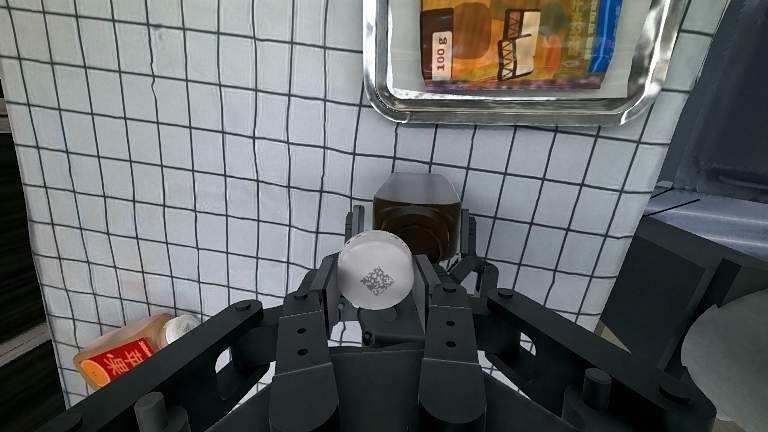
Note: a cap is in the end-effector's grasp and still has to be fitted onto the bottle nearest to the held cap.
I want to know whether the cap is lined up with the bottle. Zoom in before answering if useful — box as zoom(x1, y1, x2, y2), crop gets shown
zoom(230, 140, 450, 360)
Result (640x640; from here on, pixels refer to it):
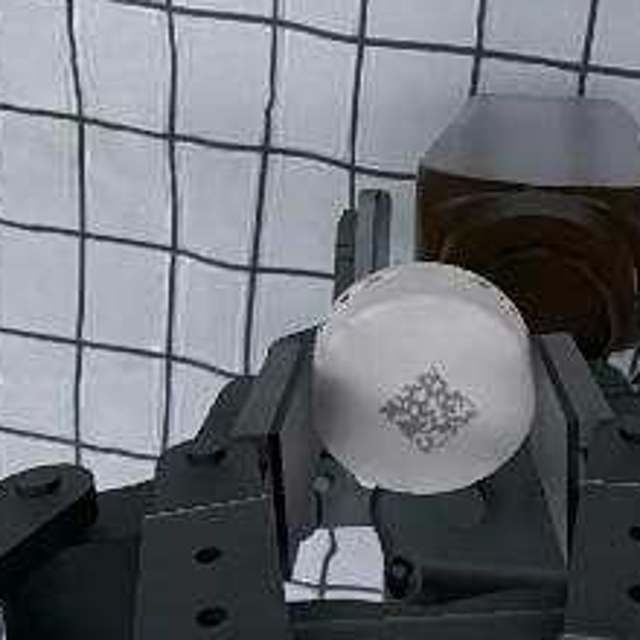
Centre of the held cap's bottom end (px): (423, 362)
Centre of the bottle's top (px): (536, 327)
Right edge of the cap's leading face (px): (530, 372)
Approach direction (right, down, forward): [0.10, -0.28, 0.95]
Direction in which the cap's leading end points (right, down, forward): [-0.04, -0.35, 0.94]
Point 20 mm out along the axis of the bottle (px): (534, 370)
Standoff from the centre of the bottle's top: 23.7 mm
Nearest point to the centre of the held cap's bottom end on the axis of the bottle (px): (534, 379)
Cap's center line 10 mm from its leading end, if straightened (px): (415, 387)
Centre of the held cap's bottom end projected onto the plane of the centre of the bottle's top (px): (438, 312)
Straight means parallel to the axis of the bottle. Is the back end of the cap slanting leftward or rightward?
It slants rightward.
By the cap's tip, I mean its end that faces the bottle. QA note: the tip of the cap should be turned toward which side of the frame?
Right
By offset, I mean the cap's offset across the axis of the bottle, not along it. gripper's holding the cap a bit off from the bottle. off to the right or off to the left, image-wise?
to the left
